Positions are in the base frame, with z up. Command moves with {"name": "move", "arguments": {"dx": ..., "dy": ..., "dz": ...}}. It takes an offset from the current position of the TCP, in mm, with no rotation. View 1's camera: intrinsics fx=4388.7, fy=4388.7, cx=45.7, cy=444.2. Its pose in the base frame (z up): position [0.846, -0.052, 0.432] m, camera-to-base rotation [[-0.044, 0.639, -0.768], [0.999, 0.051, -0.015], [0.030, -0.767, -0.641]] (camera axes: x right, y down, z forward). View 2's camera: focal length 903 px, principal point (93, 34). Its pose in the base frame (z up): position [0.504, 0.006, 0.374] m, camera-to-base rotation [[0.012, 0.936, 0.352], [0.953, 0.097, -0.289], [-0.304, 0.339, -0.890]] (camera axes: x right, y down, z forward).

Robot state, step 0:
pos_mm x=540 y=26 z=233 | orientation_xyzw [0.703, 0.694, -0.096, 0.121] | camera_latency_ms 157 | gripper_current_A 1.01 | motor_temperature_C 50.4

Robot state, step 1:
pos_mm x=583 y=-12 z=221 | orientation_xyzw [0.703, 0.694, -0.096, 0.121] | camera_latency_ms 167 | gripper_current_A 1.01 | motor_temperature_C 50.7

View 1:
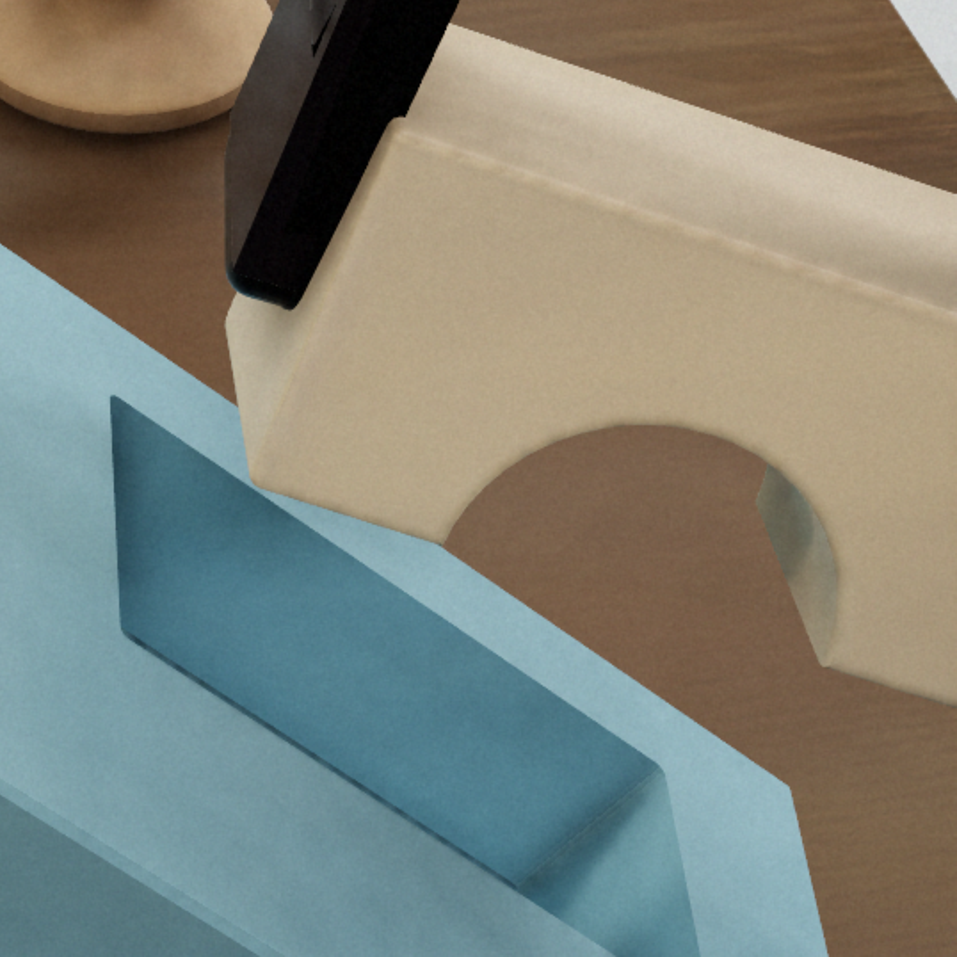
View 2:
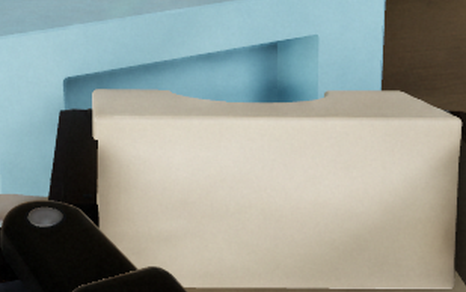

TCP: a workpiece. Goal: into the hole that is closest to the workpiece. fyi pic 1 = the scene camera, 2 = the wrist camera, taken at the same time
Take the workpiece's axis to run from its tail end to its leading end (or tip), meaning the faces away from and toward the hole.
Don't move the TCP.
{"name": "move", "arguments": {"dx": 0, "dy": 0, "dz": 0}}
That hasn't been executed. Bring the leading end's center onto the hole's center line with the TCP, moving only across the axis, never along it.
{"name": "move", "arguments": {"dx": -1, "dy": 1, "dz": -1}}
